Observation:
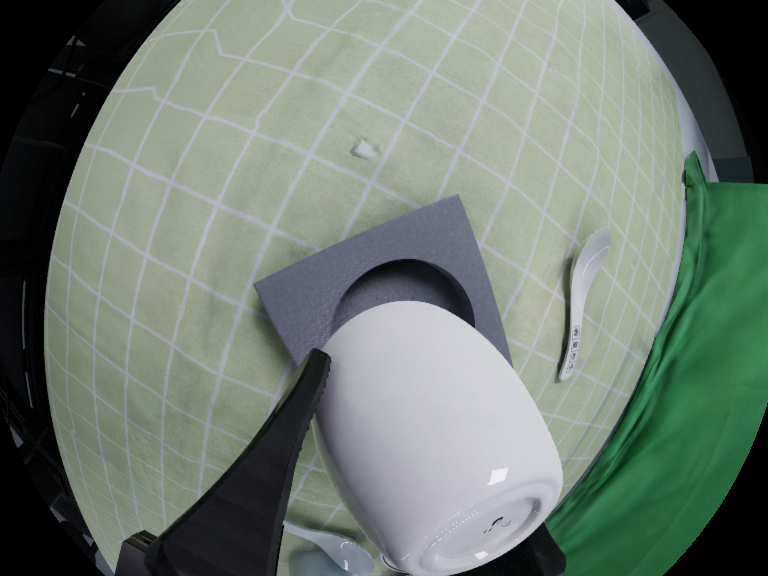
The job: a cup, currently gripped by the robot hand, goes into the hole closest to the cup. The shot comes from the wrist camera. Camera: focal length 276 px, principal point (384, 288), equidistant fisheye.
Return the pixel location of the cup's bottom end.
(401, 388)
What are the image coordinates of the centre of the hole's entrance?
(408, 337)
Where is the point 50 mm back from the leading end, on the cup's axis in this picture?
(449, 468)
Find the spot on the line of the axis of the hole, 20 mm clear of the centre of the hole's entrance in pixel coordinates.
(419, 351)
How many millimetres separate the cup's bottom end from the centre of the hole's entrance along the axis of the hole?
25.5 mm
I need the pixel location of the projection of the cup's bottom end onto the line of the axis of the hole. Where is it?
(423, 356)
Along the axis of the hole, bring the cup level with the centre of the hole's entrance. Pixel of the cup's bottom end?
(389, 364)
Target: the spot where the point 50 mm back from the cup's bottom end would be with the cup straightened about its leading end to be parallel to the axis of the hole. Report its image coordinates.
(443, 469)
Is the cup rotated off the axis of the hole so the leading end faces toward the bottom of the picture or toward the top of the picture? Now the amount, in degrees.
0°
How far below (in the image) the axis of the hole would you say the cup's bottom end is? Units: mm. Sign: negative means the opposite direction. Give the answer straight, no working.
14.4
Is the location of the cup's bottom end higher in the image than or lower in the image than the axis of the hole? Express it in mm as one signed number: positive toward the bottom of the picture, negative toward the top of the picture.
14.4
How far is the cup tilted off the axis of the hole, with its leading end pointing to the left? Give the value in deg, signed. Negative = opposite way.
2
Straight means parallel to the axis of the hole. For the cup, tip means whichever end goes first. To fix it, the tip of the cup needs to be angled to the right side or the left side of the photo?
It needs to be angled to the right side.
